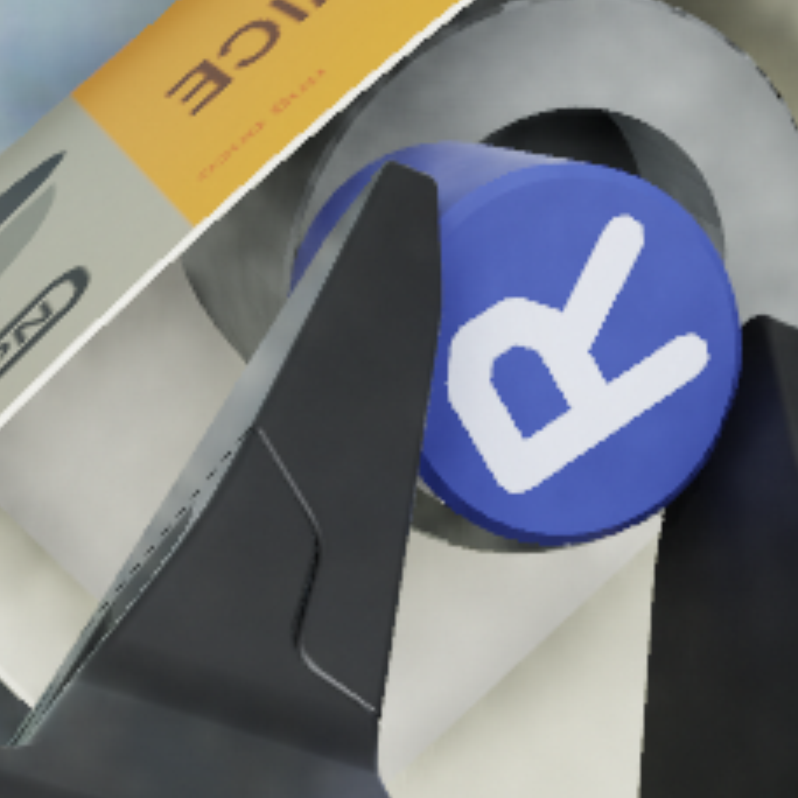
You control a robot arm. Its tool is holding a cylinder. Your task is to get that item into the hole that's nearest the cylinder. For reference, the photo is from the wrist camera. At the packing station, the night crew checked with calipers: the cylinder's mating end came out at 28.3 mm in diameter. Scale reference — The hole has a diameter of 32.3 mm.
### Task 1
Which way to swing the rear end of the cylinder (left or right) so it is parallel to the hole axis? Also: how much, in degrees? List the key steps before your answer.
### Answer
Leading end at [446, 306]
20 mm back along its center line: [526, 341]
If it were straight, that would be at [537, 384]
The difference has a component of 10.0 px left
At about 12.2 px/mm, that's 10.0 / 12.2 = 0.8 mm
Its rear end leans asin(0.8 / 20) = 2° that way, so its leading end points right
=> 2° right
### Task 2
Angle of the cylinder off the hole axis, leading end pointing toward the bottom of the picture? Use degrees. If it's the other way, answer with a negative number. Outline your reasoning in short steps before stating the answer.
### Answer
Leading end at [446, 306]
20 mm back along its center line: [526, 341]
If it were straight, that would be at [537, 384]
The difference has a component of 43.2 px toward the top of the picture
At about 12.32 px/mm, that's 43.2 / 12.32 = 3.5 mm
Its rear end leans asin(3.5 / 20) = 10° that way, so its leading end points toward the bottom of the picture
=> +10
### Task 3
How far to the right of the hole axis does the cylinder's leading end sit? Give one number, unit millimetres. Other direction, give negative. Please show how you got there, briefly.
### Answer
Leading end at [446, 306], hole at [565, 283]
Gap along the axis ≈ 5.6 mm
Pushed straight in, it lands at [423, 286]
Its miss has a component of 143.4 px left
Scale that way ≈ 10.61 px/mm
Offset = 143.4 / 10.61 = 13.5 mm
=> -13.5
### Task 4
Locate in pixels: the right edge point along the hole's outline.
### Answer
[727, 263]
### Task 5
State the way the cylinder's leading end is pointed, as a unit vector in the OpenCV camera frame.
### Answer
[-0.32, -0.10, 0.94]
